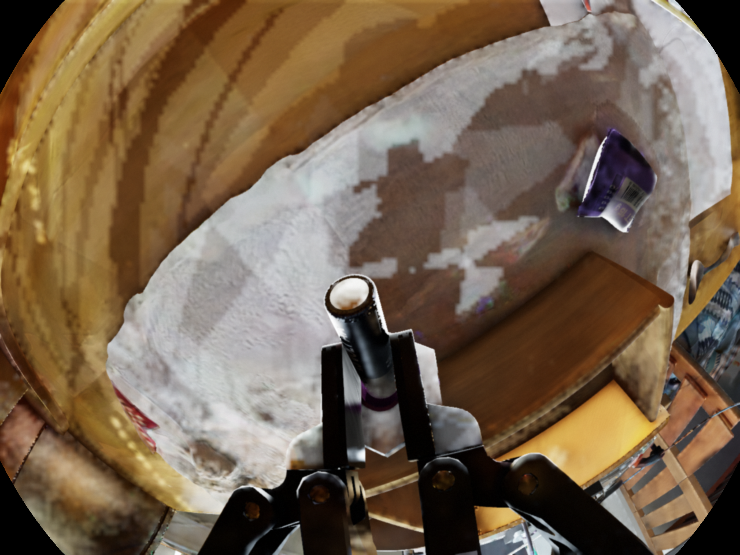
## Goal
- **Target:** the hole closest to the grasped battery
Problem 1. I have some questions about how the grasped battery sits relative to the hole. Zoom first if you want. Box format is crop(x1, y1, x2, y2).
crop(280, 290, 450, 460)
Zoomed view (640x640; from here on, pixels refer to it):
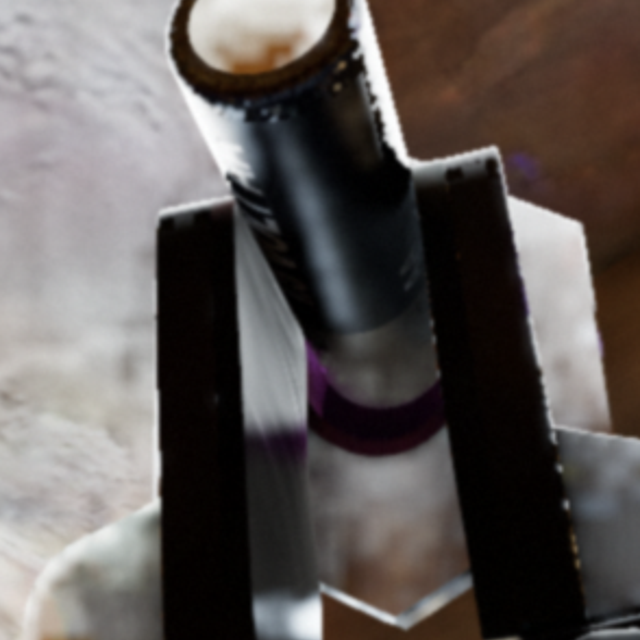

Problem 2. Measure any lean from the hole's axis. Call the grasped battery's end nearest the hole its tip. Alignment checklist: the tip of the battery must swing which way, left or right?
left

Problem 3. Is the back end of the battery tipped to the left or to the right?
left

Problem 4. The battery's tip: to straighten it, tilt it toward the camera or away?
Away, by 9°.

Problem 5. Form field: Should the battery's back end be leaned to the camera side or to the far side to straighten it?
The back end should be leaned 9° to the camera side.

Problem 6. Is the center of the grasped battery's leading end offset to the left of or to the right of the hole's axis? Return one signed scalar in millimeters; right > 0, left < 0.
1.4

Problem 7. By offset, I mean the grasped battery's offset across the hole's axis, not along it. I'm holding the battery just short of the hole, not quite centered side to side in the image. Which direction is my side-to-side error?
Rightward.

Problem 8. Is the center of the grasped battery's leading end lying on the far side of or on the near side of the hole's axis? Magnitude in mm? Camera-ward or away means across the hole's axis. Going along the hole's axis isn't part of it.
0.8 mm to the far side
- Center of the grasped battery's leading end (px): (388, 349)
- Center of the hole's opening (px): (376, 363)
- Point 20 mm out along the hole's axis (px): (362, 299)
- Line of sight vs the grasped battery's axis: 26°
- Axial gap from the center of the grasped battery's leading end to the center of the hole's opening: 1.5 mm
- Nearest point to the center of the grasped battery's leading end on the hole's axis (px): (375, 359)
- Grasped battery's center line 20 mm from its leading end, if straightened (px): (376, 281)
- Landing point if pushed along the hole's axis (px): (389, 353)
